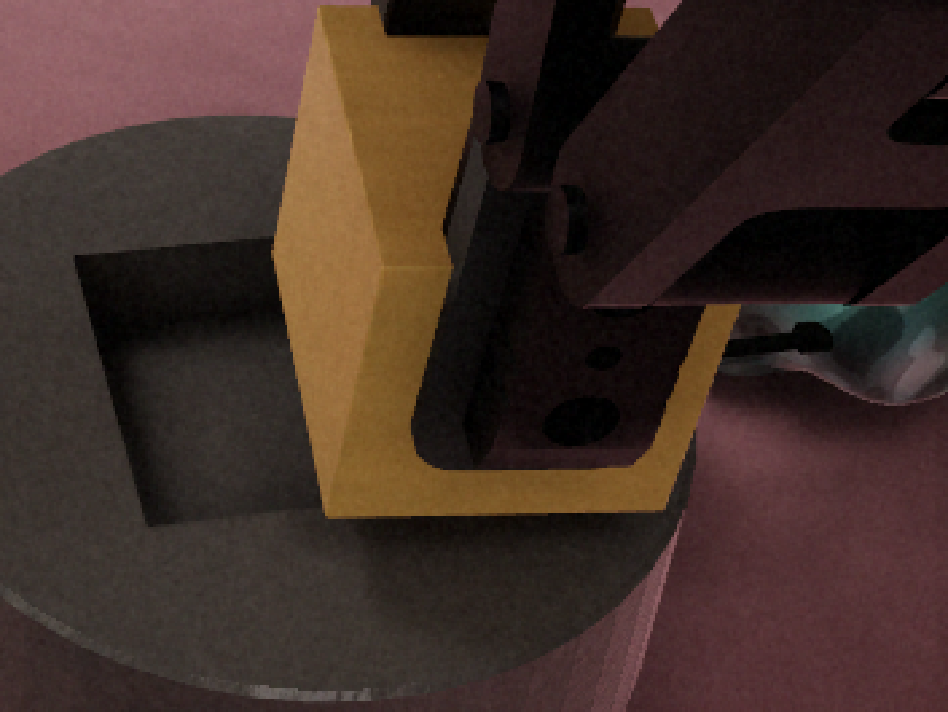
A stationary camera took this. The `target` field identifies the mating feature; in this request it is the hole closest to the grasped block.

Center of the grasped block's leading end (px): [458, 376]
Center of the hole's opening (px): [283, 364]
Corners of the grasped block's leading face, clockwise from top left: [271, 252], [576, 250], [664, 512], [325, 519]
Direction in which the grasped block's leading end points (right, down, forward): [-0.08, 0.75, 0.65]
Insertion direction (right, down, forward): [-0.04, 0.80, 0.60]
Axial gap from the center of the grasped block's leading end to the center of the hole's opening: 11.2 mm
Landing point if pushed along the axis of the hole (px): [443, 456]
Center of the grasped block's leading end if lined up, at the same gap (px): [294, 285]

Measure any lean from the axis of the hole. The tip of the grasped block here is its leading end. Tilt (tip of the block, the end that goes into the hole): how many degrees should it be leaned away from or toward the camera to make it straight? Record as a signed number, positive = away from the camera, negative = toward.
-3°

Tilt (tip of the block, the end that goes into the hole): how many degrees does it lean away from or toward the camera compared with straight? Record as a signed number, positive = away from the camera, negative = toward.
3°

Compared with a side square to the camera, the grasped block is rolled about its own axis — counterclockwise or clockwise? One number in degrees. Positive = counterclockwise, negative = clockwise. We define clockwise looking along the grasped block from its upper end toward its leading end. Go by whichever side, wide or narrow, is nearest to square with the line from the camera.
23

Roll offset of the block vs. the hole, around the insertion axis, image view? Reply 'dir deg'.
cw 6

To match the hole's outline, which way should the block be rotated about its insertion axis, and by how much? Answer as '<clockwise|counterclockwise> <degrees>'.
counterclockwise 6

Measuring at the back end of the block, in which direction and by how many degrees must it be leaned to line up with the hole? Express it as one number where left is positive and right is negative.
+3°

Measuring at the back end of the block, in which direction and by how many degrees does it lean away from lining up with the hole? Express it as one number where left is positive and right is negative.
-3°

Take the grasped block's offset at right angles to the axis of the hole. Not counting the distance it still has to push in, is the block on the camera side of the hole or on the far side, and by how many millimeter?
On the camera side, 9.2 mm.

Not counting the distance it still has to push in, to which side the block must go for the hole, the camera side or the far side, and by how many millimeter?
To the far side, 9.2 mm.
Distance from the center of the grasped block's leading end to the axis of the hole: 19.8 mm
